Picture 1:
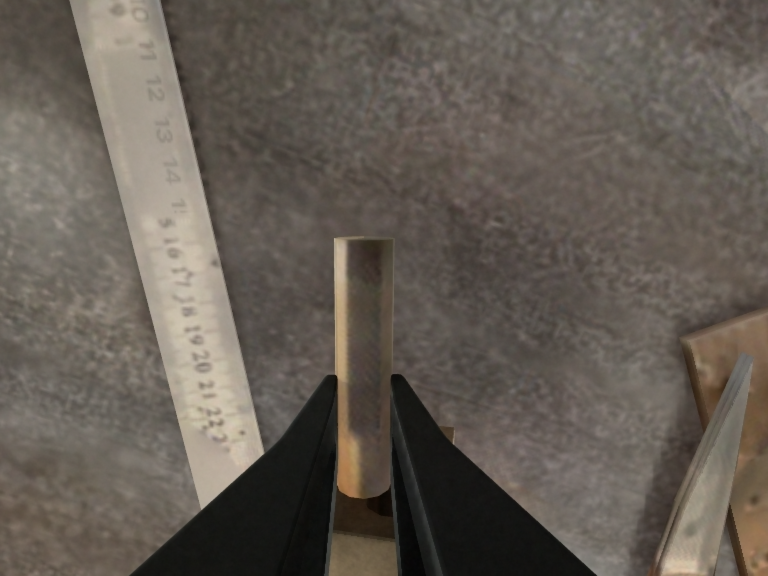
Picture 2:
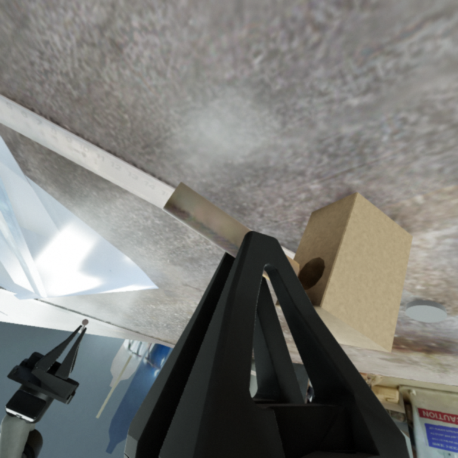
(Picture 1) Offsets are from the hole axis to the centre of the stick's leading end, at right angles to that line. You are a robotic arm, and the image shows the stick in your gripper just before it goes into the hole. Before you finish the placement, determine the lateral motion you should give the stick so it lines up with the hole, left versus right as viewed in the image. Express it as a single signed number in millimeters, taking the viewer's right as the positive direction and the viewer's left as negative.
+8.1 mm
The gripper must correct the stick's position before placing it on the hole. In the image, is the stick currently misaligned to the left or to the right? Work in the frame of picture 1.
To the left
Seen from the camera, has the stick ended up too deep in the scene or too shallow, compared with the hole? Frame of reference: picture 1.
Too shallow
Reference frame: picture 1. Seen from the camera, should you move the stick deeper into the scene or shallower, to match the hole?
Deeper
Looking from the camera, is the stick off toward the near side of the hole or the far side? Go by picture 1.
Near side
